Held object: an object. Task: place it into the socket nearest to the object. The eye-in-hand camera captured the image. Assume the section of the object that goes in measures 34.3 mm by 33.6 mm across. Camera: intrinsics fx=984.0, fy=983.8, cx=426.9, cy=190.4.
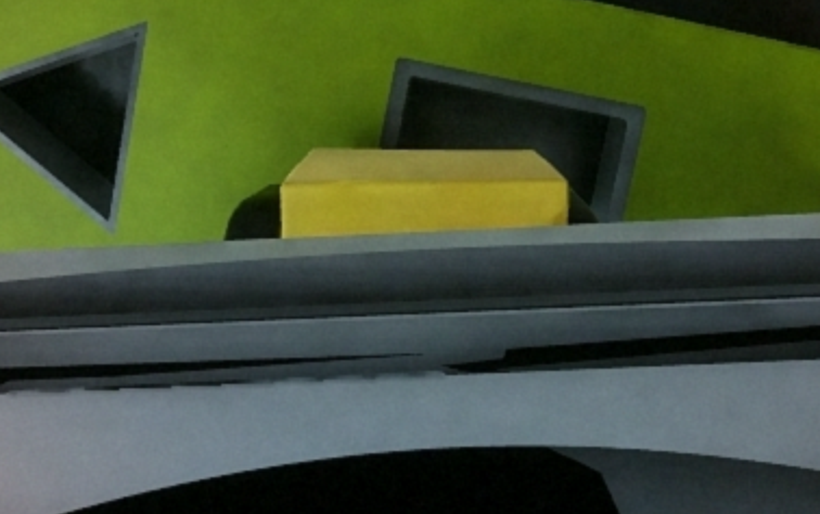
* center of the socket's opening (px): [497, 206]
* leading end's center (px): [425, 257]
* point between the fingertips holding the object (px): [423, 238]
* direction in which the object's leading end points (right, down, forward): [-0.01, -0.16, 0.99]
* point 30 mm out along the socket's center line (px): [513, 251]

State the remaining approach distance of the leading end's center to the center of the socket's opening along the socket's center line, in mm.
Hard to tell when looking along the axis: roughly 3 to 20 mm. A side view would settle it.
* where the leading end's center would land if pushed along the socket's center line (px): [425, 248]

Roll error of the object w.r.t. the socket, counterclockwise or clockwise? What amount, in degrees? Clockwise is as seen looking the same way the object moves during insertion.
11° counterclockwise

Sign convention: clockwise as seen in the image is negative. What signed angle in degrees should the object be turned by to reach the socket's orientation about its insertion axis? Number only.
-11

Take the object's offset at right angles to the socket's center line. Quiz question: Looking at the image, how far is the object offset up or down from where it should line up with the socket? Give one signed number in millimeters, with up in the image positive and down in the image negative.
-6.8 mm
